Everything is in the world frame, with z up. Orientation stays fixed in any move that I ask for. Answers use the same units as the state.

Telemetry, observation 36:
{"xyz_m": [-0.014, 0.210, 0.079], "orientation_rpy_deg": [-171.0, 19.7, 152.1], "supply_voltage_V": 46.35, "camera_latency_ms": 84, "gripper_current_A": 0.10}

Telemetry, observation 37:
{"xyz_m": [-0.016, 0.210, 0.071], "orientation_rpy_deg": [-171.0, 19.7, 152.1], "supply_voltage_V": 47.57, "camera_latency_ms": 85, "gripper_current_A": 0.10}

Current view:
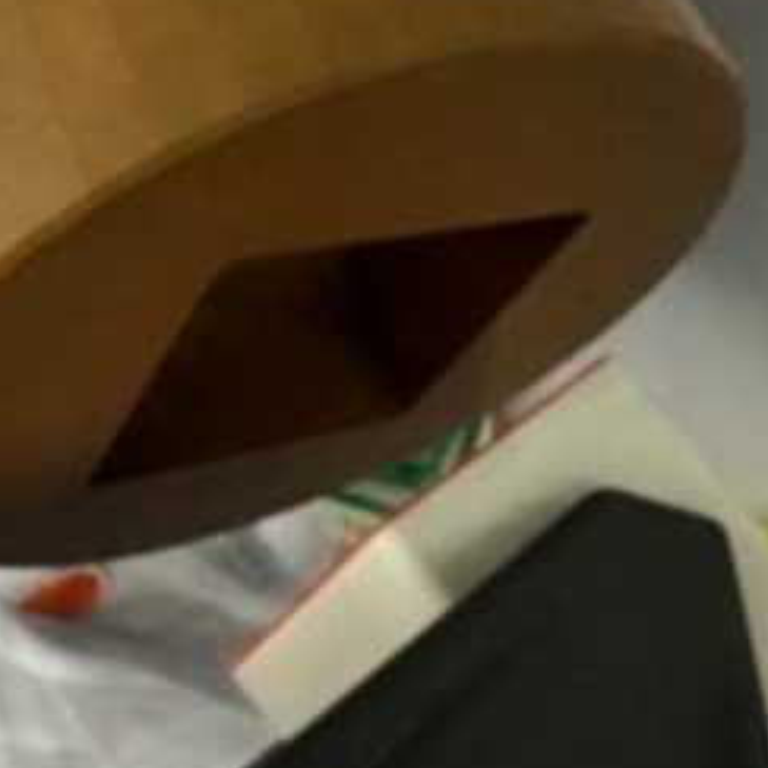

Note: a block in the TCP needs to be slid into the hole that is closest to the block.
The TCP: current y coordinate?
0.210 m
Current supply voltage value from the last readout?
47.57 V
